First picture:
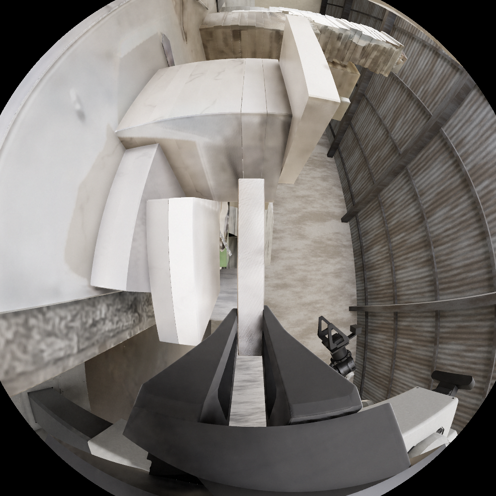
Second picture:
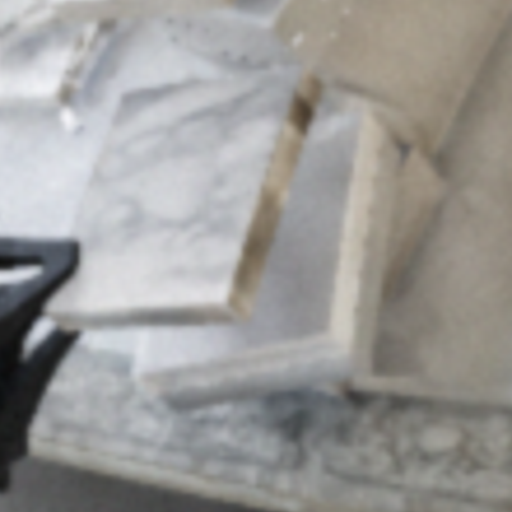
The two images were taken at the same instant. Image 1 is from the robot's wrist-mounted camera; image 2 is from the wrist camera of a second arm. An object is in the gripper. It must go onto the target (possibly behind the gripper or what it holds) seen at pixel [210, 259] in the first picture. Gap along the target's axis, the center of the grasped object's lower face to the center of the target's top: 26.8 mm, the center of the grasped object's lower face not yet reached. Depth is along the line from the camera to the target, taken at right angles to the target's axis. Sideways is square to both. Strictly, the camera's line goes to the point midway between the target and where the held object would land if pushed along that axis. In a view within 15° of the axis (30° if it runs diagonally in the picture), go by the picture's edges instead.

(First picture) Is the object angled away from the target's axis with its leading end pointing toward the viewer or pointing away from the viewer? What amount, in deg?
0.8 degrees away
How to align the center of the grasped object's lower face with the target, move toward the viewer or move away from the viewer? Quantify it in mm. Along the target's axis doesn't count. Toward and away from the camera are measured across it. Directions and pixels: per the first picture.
Can't tell exactly from this view: probably between 2.0 mm away and 14.0 mm away. I'd look again from closer, or from another side.
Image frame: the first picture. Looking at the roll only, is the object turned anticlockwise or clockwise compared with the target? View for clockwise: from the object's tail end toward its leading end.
Clockwise
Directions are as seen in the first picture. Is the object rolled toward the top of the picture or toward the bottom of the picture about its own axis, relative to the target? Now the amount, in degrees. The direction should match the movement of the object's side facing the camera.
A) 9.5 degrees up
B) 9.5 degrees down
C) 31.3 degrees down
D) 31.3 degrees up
A
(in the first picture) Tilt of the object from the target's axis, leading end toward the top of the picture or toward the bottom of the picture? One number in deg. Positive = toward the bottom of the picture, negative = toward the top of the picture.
0.4
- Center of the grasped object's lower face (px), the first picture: (242, 263)
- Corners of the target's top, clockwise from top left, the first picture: (190, 192), (219, 201), (220, 290), (200, 347)
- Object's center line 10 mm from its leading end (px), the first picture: (255, 263)
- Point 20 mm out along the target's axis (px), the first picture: (234, 259)
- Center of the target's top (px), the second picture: (244, 240)
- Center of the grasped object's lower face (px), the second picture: (189, 209)
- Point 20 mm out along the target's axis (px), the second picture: (215, 212)
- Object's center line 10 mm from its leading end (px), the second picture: (174, 194)
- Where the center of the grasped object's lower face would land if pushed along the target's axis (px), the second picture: (228, 246)
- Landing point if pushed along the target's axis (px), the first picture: (208, 262)
